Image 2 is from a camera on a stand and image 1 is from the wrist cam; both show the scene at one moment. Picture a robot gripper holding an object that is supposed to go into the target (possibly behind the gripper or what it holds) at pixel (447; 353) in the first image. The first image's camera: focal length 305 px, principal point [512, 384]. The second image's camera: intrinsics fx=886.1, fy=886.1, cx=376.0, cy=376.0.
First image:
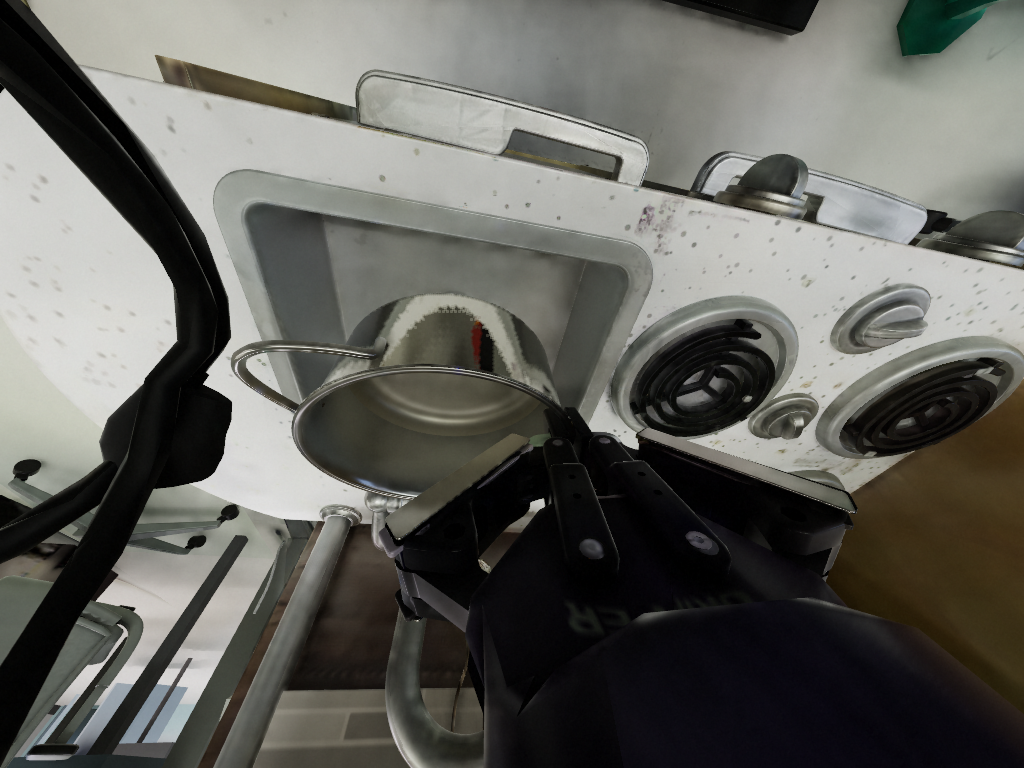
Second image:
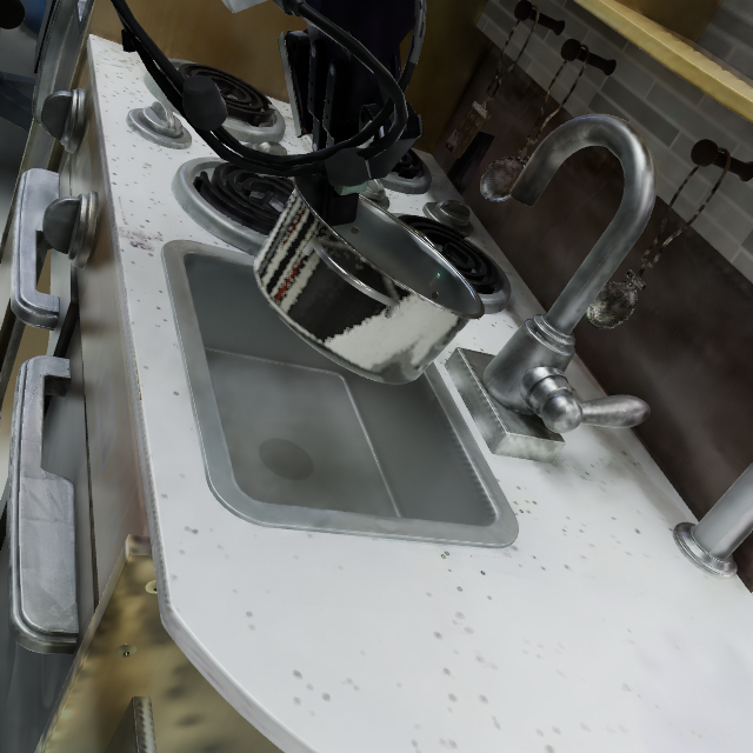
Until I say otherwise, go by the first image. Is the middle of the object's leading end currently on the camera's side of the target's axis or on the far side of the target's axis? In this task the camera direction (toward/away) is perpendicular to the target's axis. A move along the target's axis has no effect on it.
camera's side
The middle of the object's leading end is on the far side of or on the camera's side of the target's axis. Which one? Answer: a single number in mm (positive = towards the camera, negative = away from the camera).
11.9
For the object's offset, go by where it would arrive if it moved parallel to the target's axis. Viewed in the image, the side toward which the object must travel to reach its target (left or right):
Left
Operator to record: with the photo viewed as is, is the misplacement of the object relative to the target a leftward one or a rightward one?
Rightward
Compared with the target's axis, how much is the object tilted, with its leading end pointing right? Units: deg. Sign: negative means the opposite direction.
-5
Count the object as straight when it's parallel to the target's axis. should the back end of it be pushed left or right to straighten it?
left
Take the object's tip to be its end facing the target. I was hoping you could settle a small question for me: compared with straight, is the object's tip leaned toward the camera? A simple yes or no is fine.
Yes
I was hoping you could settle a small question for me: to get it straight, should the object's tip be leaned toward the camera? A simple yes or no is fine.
No
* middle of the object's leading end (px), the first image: [452, 366]
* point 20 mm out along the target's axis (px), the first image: [442, 369]
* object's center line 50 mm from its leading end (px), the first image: [445, 436]
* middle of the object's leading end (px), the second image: [332, 325]
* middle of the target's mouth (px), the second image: [330, 376]
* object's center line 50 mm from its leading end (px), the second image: [380, 258]
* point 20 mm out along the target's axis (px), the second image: [343, 351]
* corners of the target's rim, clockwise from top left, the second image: [180, 247], [387, 298], [506, 528], [240, 499]
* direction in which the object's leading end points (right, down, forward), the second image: [-0.57, 0.74, 0.34]
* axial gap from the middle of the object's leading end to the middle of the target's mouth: 31.2 mm
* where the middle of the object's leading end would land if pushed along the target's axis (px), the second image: [311, 365]
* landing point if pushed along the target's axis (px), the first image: [458, 341]
